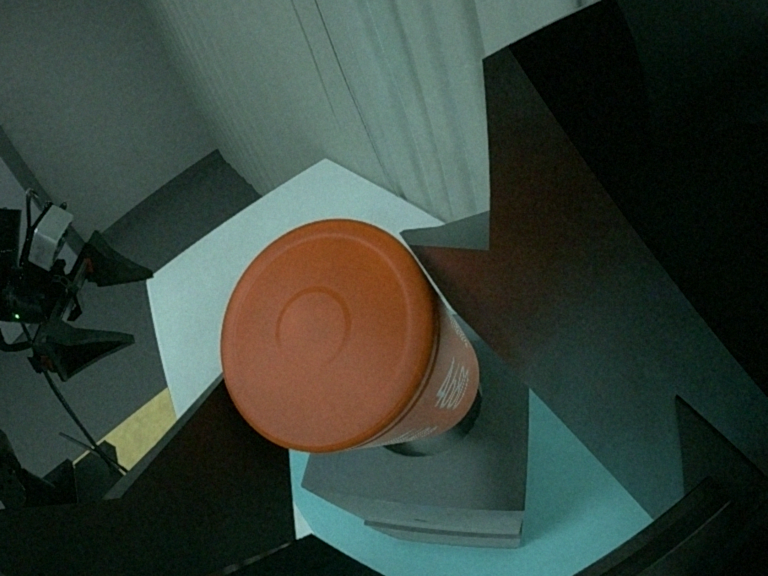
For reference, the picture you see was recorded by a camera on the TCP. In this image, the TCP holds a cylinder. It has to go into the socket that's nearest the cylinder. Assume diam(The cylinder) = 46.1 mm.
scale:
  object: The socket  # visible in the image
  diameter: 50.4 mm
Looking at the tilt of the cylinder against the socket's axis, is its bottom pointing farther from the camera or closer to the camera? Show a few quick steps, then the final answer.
Bottom at [416, 376]
50 mm back along its center line: [368, 354]
If it were straight, that would be at [378, 287]
The difference has a component of 48.0 px closer to the camera
At about 2.85 px/mm, that's 48.0 / 2.85 = 16.8 mm
Its rear end leans asin(16.8 / 50) = 20° that way, so its bottom points farther from the camera
Answer: farther

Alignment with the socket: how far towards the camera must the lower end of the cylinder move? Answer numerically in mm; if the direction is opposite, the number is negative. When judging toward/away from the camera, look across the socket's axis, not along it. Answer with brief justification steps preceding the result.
Bottom at [416, 376], socket at [421, 399]
Gap along the axis ≈ 23.6 mm
Pushed straight in, it lands at [428, 403]
Its miss has a component of 6.3 px closer to the camera
Scale that way ≈ 2.08 px/mm
Offset = 6.3 / 2.08 = 3.0 mm
Answer: -3.0

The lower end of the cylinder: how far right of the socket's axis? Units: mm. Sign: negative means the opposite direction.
2.0

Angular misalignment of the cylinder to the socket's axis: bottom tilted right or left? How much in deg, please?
right, 11 deg
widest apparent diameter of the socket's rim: 120 px
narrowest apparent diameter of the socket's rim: 104 px
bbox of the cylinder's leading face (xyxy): [359, 316, 479, 438]
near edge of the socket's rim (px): [444, 451]
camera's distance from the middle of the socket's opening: 17.0 cm
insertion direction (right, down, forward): [0.27, 0.66, 0.70]
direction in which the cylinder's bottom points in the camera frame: [0.32, 0.32, 0.89]
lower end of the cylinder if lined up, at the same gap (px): [409, 372]
